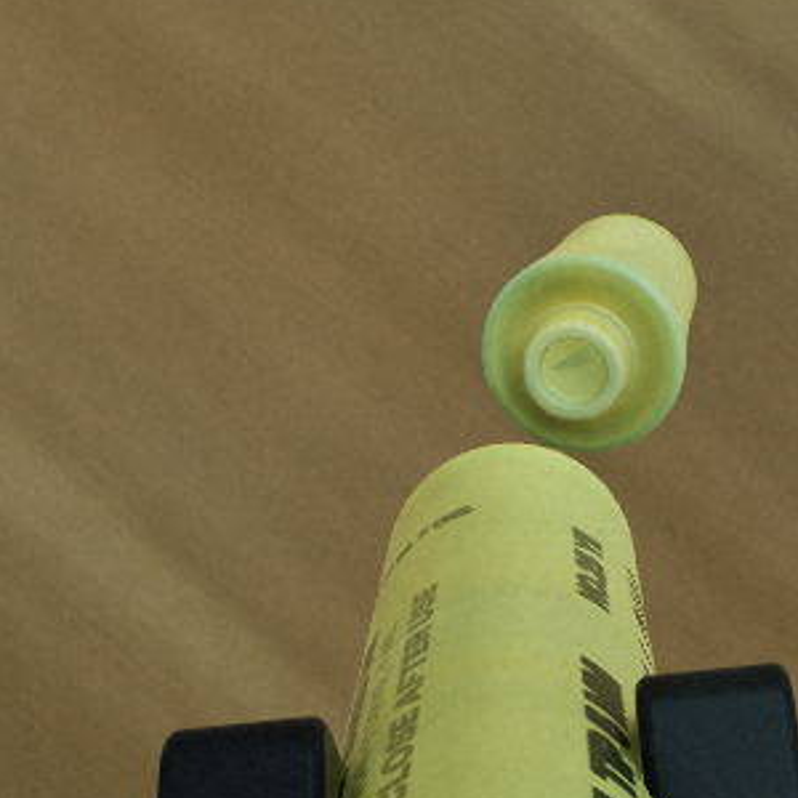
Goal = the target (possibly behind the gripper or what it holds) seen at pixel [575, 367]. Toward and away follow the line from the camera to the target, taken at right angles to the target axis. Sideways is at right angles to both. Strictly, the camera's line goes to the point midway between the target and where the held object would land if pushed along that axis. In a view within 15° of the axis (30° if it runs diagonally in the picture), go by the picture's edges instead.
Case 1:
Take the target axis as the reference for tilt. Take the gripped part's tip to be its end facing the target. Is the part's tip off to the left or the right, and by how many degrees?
The left, 6°

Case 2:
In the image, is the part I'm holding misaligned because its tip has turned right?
No

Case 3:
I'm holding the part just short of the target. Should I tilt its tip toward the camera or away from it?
Toward the camera.

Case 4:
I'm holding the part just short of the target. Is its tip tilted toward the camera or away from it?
Away from the camera.

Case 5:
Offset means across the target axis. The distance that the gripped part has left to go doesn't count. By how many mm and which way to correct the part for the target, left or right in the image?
3 mm left

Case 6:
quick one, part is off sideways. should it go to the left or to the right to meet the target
to the left

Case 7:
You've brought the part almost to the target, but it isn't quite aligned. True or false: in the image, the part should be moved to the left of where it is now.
True

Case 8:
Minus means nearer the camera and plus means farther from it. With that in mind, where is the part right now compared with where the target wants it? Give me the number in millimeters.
+6 mm
